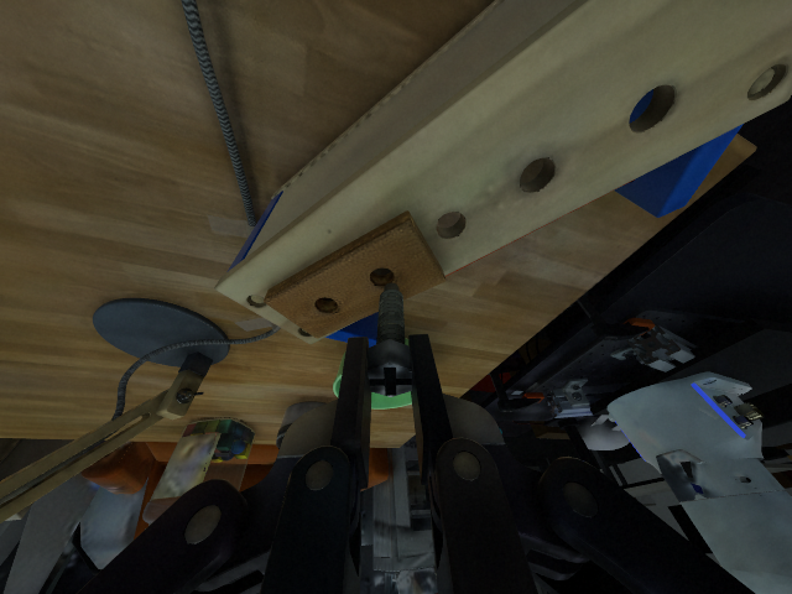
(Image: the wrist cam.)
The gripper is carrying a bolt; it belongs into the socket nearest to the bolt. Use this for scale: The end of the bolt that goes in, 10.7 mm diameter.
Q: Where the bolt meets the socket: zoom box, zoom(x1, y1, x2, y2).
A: zoom(340, 260, 470, 390)
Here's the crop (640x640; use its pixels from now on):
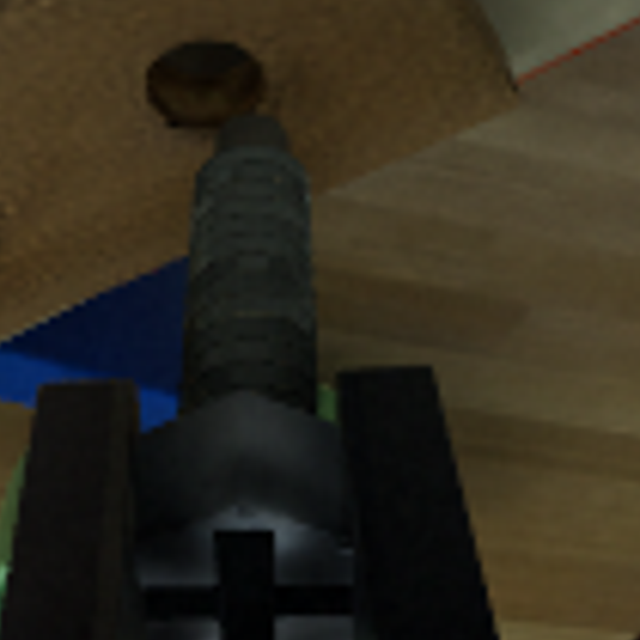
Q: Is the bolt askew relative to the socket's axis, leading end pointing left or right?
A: right
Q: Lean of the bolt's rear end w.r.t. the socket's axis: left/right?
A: left
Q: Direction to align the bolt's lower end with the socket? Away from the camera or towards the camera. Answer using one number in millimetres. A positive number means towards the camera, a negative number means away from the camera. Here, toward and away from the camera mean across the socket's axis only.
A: 0
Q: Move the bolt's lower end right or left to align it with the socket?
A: left
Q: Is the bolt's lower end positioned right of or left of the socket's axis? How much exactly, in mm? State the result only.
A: 4 mm right
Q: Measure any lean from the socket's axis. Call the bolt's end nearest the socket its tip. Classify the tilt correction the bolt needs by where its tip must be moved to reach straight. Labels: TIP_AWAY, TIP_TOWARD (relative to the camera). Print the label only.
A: TIP_TOWARD
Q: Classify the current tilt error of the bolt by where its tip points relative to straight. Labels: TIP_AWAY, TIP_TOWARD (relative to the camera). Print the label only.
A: TIP_AWAY
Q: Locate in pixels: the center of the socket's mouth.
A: (206, 88)
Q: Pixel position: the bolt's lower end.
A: (252, 140)
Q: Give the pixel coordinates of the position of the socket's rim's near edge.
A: (202, 41)
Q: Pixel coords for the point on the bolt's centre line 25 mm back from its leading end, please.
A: (250, 321)
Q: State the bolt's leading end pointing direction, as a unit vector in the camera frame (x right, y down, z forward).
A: [-0.01, -0.63, 0.78]
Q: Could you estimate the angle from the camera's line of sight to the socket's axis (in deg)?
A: 41
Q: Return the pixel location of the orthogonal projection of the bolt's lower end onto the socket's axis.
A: (208, 141)
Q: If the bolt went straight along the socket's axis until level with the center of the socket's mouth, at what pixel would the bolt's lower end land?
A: (247, 88)
